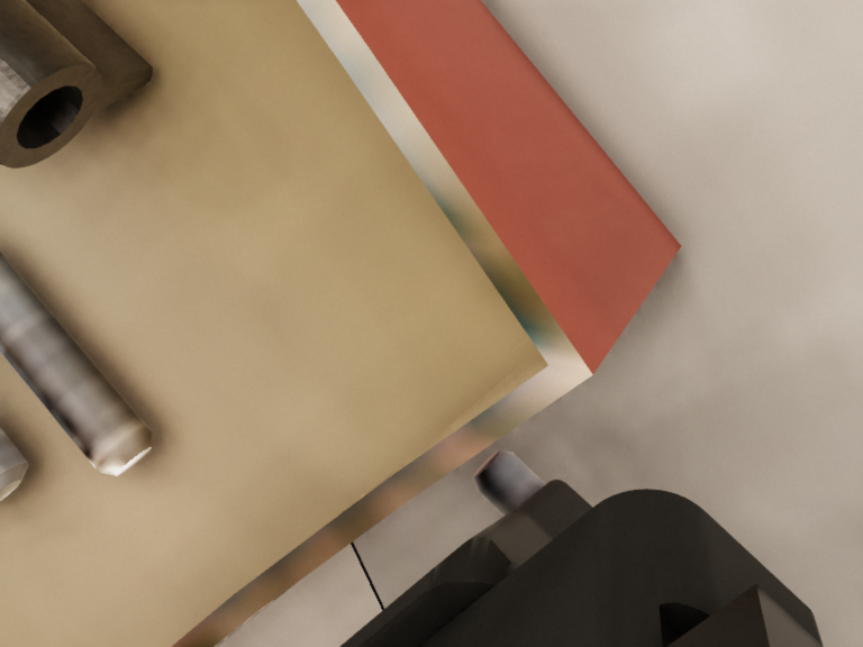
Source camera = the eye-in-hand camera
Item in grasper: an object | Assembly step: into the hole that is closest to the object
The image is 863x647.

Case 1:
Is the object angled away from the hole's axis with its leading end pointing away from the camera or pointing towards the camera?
Towards
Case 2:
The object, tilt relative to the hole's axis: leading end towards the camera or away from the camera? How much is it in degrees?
Towards, 7°
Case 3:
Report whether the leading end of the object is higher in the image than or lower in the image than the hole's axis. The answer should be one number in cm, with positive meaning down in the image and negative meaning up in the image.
-0.84
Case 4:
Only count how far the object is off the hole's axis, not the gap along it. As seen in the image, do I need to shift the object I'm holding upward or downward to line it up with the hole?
downward
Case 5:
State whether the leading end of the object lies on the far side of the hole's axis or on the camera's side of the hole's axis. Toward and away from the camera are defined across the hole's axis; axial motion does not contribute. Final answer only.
Camera's side
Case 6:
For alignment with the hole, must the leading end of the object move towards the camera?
No
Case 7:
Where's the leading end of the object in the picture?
(486, 463)
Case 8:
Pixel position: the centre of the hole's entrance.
(50, 117)
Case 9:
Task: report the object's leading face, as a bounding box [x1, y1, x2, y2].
[469, 446, 504, 481]
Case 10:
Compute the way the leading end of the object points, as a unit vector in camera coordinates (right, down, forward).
[-0.72, -0.70, -0.03]
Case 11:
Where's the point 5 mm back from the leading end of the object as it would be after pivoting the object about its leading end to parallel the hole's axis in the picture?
(509, 485)
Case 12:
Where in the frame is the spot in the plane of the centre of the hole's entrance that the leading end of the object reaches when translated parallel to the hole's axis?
(81, 78)
